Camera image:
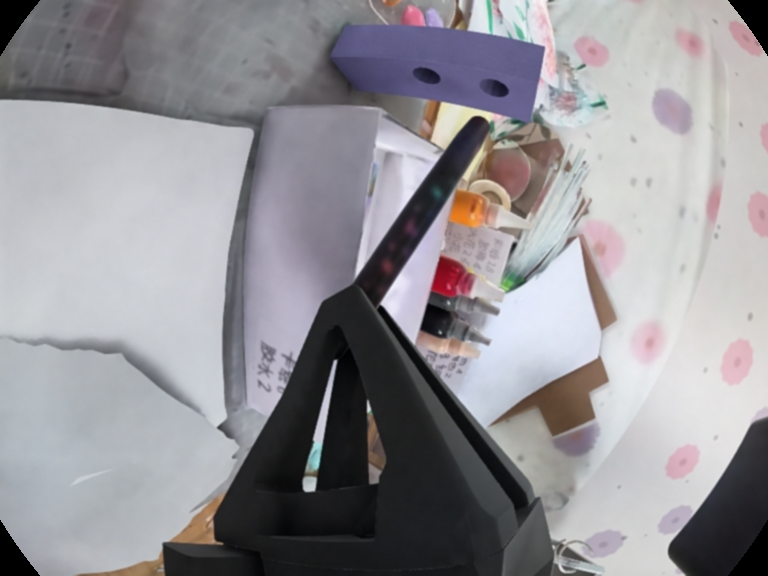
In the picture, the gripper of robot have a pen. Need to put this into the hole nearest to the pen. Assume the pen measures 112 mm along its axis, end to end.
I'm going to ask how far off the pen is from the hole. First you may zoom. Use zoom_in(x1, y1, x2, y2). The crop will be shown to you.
zoom_in(360, 20, 560, 220)
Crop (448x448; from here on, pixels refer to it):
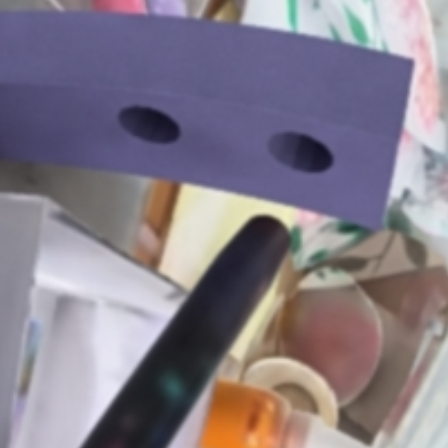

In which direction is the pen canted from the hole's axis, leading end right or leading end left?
right

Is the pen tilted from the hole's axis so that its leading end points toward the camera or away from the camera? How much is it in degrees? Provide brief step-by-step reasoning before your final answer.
If it were straight, the pen would be seen about 62° from end-on
It's seen about 48° from end-on
Its rear end leans 62 - 48 = 14° toward the camera, so its leading end points away from the camera
Answer: away, 14°

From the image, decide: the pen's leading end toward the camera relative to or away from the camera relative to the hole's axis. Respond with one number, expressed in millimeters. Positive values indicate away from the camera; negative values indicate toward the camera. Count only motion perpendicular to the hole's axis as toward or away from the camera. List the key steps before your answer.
Leading end at (274, 227), hole at (300, 152)
Gap along the axis ≈ 21.7 mm
Pushed straight in, it lands at (298, 141)
Its miss has a component of 10.2 px toward the camera
Scale that way ≈ 2.64 px/mm
Offset = 10.2 / 2.64 = 3.9 mm
Answer: -3.9

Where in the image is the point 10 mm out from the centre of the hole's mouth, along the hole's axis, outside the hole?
(289, 190)

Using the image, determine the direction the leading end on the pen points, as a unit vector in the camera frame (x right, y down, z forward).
[0.55, -0.83, 0.10]

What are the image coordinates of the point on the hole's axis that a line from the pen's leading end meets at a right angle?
(275, 237)
